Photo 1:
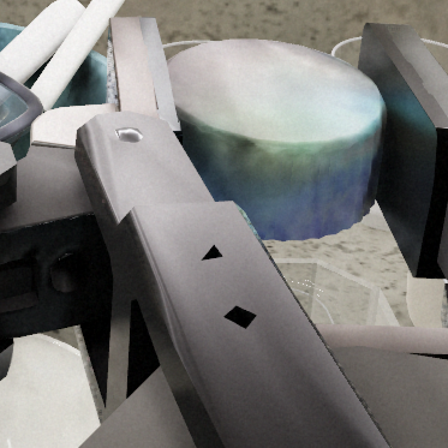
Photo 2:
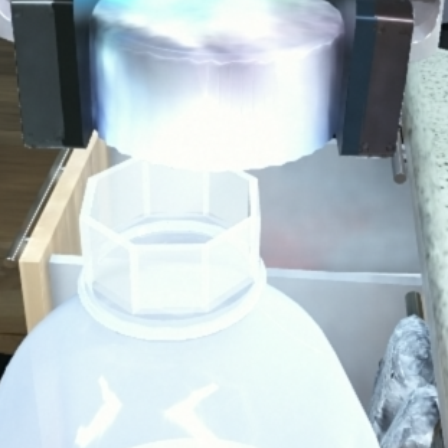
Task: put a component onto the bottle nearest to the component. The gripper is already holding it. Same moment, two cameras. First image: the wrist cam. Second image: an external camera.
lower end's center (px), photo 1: (260, 174)
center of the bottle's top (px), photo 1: (303, 308)
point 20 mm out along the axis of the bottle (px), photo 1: (317, 191)
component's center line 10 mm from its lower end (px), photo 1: (267, 117)
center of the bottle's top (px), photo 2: (172, 197)
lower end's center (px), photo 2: (218, 115)
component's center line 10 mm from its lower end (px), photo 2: (218, 47)
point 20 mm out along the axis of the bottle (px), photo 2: (170, 82)
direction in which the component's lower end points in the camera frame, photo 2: [-0.08, 0.89, 0.45]
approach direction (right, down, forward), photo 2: [-0.10, 0.85, 0.51]
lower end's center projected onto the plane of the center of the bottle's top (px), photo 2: (217, 224)
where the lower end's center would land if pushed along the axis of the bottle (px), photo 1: (249, 279)
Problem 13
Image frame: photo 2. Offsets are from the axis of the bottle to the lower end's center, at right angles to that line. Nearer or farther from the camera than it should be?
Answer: nearer
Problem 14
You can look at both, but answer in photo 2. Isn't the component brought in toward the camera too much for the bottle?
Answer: Yes
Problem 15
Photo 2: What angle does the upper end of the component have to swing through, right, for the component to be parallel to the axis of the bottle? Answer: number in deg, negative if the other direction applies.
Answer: 0.3
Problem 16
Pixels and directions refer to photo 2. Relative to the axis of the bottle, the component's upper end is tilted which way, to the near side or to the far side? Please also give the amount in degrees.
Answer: 4.1° to the far side
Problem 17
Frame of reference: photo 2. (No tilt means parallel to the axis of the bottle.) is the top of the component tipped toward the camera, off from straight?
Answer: no
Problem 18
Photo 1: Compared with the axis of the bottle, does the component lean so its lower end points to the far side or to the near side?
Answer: far side
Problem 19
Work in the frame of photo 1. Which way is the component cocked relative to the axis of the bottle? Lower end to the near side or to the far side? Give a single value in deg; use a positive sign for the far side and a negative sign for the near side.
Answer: 3.9
